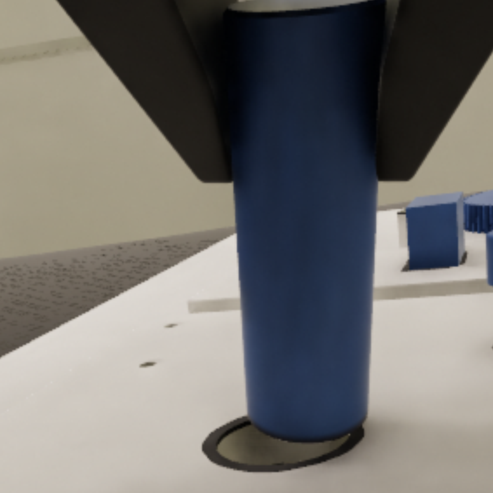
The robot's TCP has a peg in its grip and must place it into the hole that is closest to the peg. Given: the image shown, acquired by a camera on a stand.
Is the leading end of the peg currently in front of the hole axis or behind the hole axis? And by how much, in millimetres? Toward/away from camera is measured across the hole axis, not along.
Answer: 0 mm
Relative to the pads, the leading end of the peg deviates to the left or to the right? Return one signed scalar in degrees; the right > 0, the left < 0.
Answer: 1
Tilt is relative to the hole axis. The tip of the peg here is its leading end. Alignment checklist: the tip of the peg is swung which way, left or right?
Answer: left
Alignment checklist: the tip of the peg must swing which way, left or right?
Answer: right
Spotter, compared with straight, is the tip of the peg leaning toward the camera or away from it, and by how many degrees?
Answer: Away from the camera, 13°
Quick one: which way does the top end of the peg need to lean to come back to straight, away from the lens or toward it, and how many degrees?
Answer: Away from the lens, 13°
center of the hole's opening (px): (282, 436)
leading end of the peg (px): (306, 411)
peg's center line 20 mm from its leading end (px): (305, 271)
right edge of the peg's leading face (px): (367, 408)
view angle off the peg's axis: 57 degrees
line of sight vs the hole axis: 68 degrees
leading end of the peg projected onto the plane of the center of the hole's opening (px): (309, 434)
